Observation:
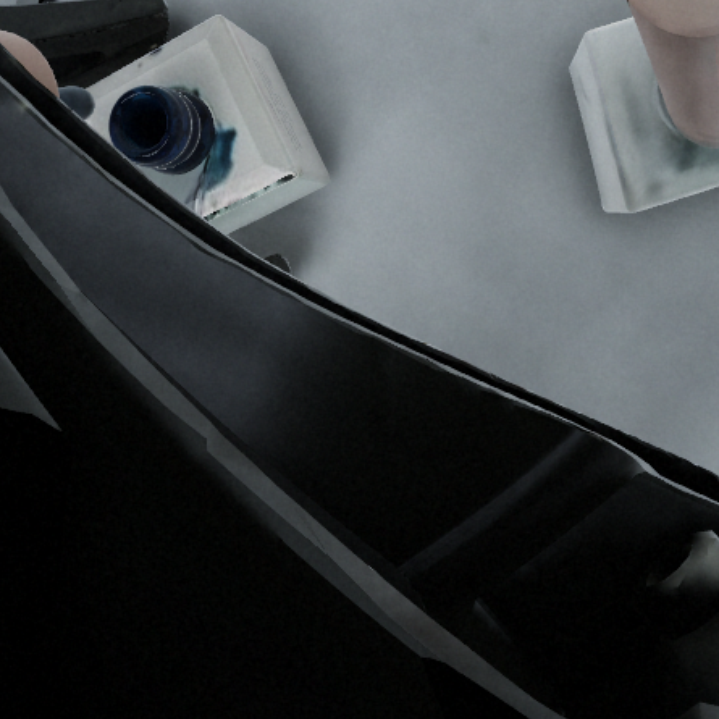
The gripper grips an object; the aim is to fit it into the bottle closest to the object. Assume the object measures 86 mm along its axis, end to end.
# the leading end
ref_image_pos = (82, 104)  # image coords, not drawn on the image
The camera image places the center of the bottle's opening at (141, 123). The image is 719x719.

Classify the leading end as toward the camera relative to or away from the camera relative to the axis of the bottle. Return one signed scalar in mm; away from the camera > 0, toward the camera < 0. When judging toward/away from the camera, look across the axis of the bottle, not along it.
3

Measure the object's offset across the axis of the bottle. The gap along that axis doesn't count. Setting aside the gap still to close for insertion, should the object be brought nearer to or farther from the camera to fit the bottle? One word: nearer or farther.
nearer

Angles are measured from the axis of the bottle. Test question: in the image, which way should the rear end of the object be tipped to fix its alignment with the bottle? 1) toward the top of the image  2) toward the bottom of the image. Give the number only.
1

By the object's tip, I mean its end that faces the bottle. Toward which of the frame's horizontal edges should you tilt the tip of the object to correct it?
Toward the bottom edge

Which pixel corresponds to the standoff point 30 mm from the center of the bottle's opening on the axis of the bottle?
(28, 91)

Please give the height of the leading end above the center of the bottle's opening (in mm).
13 mm

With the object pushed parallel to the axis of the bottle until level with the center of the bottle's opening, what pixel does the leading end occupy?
(125, 116)
